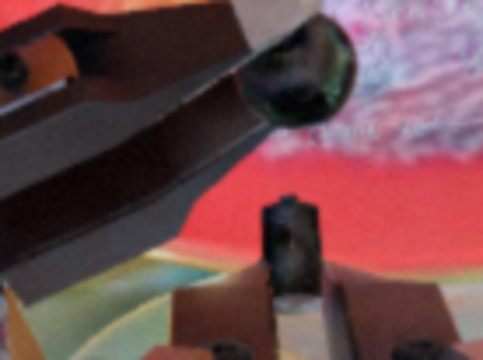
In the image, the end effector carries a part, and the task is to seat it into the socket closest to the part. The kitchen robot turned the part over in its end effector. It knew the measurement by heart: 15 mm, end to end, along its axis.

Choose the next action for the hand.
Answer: Tilt the part's back end 13° closer to the camera, pivoting on its leading end. Shift the part 1.7 mm right. Then guide it straight in.
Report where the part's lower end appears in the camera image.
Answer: (289, 196)
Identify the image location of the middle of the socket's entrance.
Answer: (298, 106)
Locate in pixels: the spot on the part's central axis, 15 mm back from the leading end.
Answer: (294, 302)
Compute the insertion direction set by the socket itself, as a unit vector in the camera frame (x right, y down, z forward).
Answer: [0.00, -0.75, 0.66]
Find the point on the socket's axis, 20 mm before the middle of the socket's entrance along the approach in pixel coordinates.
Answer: (302, 224)
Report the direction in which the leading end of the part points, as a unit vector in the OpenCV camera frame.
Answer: [-0.03, -0.88, 0.48]
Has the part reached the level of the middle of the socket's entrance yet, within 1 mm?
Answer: No
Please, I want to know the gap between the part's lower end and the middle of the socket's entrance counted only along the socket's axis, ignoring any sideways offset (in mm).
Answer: 15.6 mm
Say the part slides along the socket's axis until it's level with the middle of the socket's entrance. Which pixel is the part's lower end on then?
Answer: (286, 105)
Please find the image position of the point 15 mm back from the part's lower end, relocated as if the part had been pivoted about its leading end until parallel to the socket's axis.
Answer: (291, 292)
